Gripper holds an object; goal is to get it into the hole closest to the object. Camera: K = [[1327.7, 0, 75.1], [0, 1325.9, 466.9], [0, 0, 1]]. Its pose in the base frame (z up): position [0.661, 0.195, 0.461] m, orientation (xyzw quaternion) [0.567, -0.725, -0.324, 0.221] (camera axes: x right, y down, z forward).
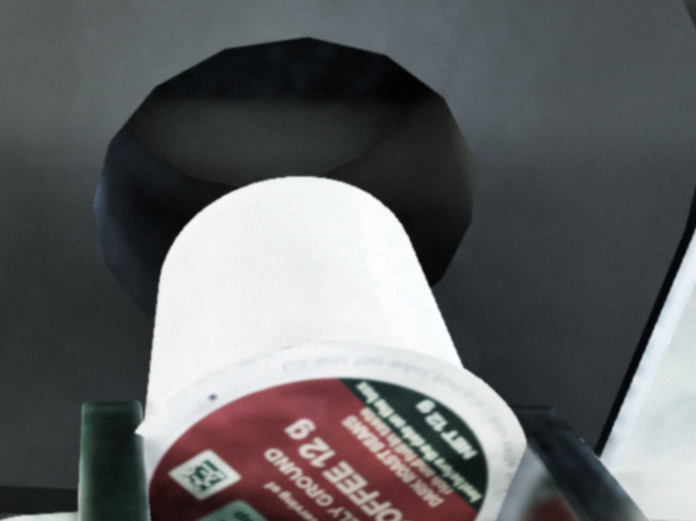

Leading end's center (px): (283, 274)
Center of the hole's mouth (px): (281, 210)
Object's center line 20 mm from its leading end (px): (296, 365)
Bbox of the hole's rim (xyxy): [94, 38, 473, 353]
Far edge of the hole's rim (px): (295, 352)
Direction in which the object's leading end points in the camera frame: [0.02, -0.72, 0.69]
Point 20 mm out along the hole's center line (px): (290, 295)
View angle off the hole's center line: 35.4°
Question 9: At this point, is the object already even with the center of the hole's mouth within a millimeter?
No
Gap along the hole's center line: 10 mm
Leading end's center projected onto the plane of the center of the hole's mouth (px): (279, 234)
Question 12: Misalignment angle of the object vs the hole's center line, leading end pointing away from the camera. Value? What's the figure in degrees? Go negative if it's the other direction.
-0.3
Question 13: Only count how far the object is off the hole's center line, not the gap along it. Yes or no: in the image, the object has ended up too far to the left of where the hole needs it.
Yes
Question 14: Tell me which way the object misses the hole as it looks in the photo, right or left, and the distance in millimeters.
Left, 1 millimeter
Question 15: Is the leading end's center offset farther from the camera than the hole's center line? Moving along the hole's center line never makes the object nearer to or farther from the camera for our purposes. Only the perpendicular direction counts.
Yes
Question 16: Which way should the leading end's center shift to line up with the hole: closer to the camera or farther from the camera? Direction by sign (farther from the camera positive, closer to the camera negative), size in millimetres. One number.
-4
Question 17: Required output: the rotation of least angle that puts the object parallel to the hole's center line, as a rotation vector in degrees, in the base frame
[-1, 0, 0]
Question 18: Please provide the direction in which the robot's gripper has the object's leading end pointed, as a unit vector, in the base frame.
[0.01, 0.02, -1.00]
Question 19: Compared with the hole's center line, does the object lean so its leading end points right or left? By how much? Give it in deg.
1.4° left
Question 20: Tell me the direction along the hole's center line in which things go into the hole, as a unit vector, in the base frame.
[0.00, 0.00, -1.00]
